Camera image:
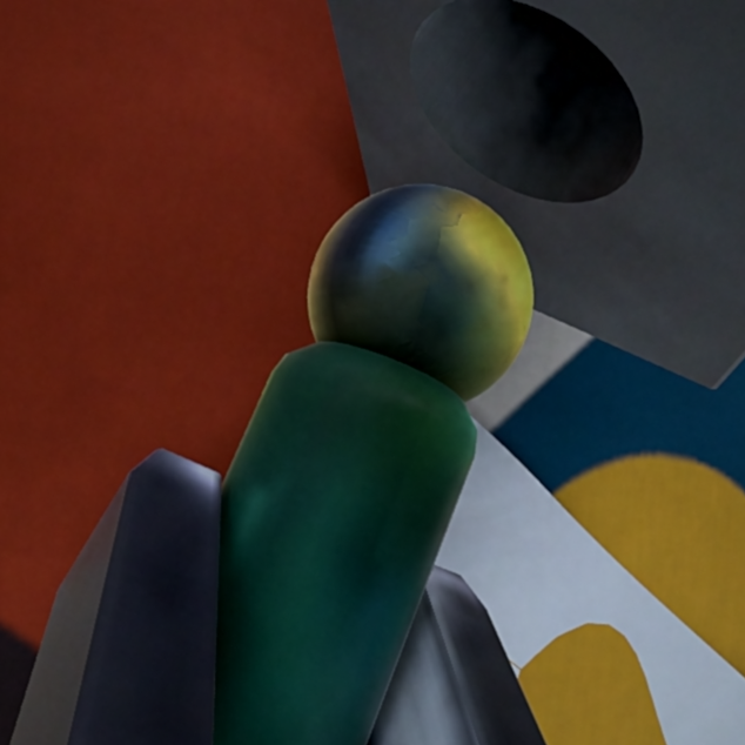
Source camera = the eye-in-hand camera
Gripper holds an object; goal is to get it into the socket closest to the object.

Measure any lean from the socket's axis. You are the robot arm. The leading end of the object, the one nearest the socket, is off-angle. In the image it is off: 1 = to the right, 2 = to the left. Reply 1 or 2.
2

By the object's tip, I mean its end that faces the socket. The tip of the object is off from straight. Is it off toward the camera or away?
toward

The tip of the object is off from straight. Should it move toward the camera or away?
away
